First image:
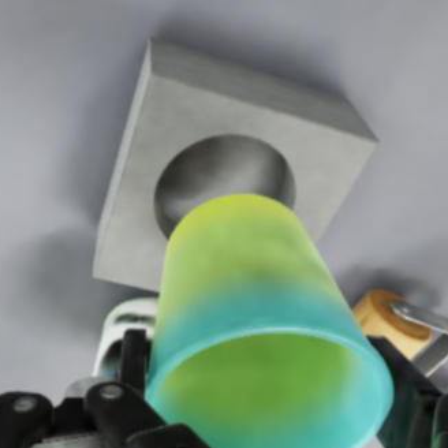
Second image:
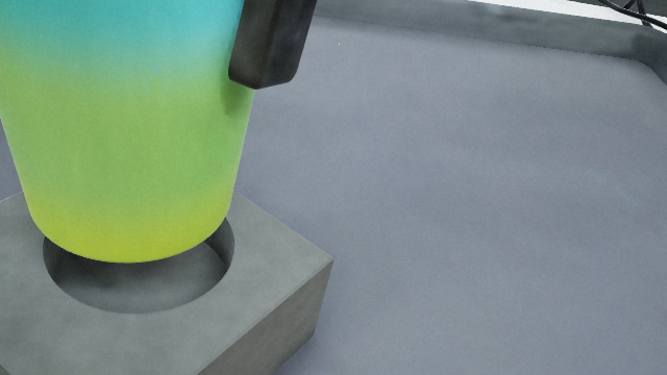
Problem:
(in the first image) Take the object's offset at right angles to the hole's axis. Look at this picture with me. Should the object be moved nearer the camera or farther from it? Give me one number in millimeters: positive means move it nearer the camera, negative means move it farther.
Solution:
+7.7 mm
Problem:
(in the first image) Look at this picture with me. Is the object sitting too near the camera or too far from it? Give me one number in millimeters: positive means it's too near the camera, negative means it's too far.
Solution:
-7.7 mm
